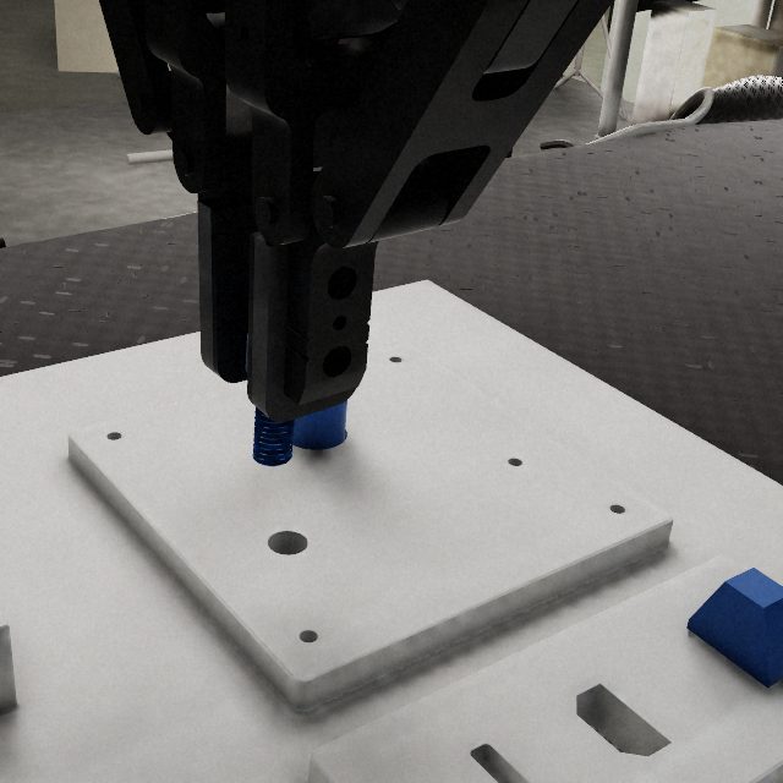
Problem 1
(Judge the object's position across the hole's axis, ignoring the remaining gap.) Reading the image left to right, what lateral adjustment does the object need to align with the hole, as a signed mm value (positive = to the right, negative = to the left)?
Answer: +4.1 mm
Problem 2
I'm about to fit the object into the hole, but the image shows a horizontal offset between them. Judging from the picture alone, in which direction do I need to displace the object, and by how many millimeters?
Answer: Right, 4.1 mm.
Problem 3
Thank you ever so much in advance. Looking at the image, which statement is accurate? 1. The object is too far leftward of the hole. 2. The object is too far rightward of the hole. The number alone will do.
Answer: 1
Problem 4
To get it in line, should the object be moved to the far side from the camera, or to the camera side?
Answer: To the far side from the camera, 7.6 mm.
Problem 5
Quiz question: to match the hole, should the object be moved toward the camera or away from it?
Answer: Away from it
